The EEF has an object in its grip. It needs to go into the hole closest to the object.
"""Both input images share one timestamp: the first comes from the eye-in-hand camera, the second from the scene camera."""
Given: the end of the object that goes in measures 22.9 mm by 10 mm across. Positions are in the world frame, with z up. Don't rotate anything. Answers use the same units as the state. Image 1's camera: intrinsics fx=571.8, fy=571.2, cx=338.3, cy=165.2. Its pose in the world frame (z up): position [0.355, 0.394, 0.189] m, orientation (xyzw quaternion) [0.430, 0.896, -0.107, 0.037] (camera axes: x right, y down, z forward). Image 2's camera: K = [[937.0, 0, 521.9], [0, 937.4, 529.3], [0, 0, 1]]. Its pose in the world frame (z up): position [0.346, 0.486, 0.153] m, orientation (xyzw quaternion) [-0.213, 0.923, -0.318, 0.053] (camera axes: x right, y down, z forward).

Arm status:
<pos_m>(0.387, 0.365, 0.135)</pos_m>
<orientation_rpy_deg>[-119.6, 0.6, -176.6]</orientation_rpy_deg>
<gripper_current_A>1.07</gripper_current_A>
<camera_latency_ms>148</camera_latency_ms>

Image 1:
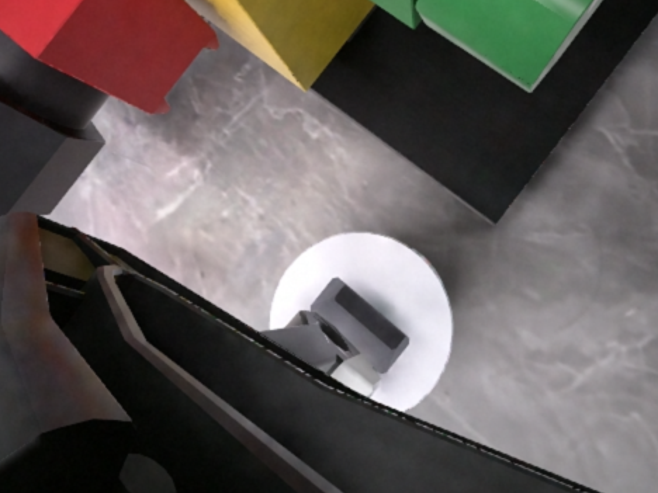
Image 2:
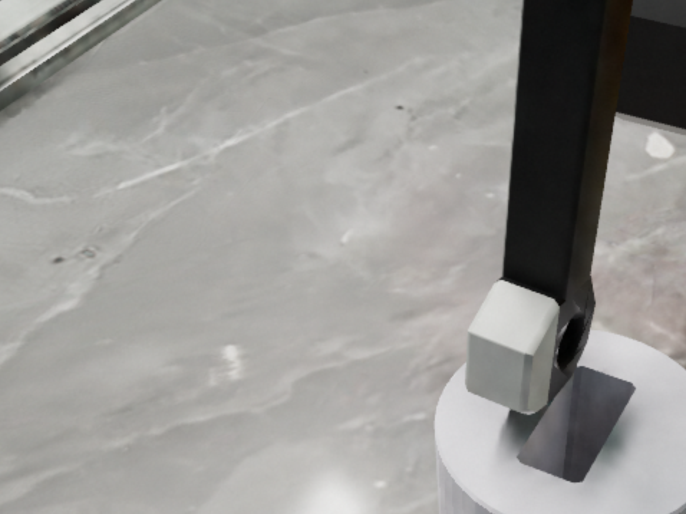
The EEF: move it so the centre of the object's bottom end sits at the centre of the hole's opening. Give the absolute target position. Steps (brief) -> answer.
Now at (0.387, 0.365, 0.135)
Move by (-0.008, -0.001, -0.004)
x: 0.387 - 0.008 = 0.379
y: 0.365 - 0.001 = 0.364
z: 0.135 - 0.004 = 0.131
Final answer: (0.379, 0.364, 0.131)

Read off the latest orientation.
[-119.6, 0.6, -176.6]
